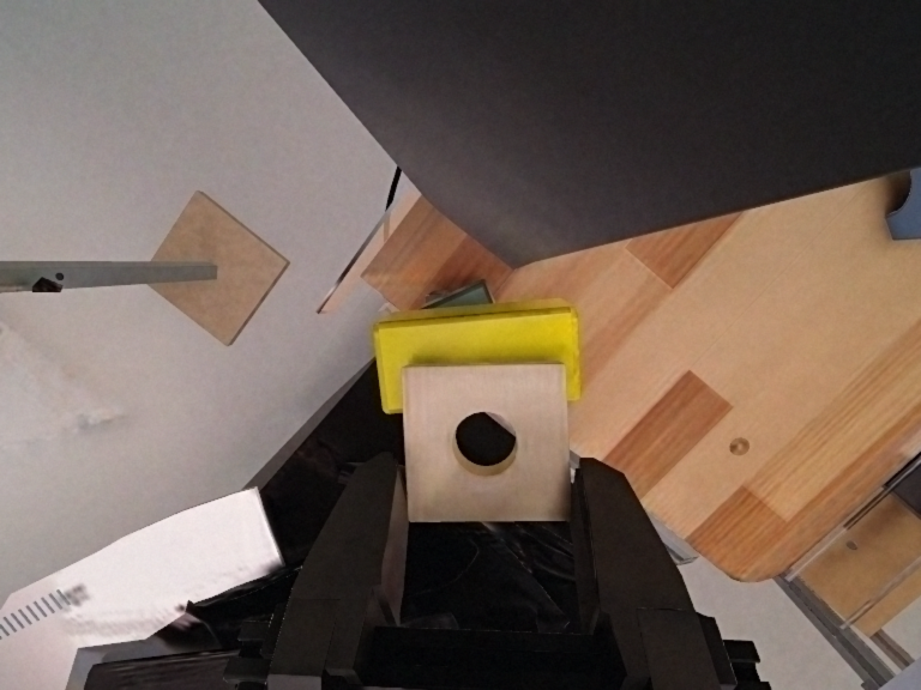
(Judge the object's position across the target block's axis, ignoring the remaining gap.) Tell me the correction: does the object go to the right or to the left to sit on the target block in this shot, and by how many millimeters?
To the left, 4.0 millimeters
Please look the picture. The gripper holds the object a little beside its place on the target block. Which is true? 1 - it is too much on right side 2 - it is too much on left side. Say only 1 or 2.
1
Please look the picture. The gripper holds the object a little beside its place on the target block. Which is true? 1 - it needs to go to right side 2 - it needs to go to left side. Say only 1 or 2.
2
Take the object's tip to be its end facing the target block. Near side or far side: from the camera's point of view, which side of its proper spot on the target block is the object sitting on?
Far side
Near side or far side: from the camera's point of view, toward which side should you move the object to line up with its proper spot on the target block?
Near side
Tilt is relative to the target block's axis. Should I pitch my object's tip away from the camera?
No.
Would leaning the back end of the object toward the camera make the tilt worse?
Yes
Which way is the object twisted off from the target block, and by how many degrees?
Clockwise, 2°
